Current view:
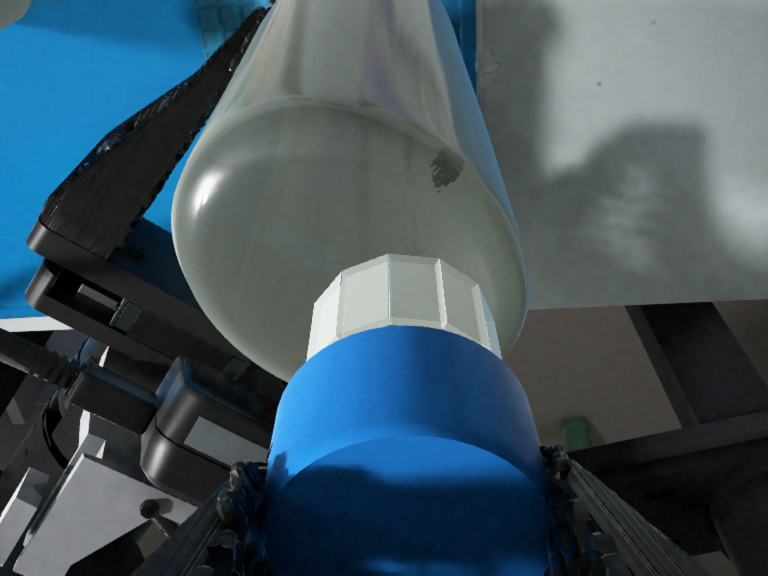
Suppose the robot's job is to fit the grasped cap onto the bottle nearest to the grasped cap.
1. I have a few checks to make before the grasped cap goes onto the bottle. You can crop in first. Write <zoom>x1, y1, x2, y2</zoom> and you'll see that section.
<zoom>210, 156, 630, 576</zoom>
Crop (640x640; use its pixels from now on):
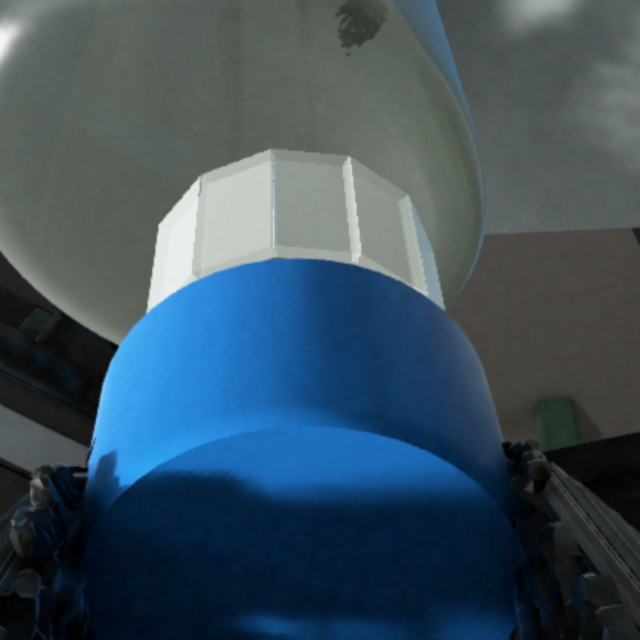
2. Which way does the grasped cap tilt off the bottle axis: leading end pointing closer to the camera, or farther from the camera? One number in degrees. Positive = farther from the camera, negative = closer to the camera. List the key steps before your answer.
If it were straight, the grasped cap would be seen about 45° from end-on
It's seen about 40° from end-on
Its tail end leans 45 - 40 = 5° closer to the camera, so its leading end points farther from the camera
So: +5
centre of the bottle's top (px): (295, 372)
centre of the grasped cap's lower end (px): (295, 423)
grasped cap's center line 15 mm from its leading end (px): (300, 539)
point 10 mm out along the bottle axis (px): (298, 443)
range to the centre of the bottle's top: 11.6 cm
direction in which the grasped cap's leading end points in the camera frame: [-0.01, -0.49, 0.87]
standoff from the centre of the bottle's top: 7.3 mm
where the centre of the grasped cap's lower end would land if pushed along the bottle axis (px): (293, 372)
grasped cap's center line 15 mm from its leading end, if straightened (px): (299, 549)
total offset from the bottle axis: 0.2 mm
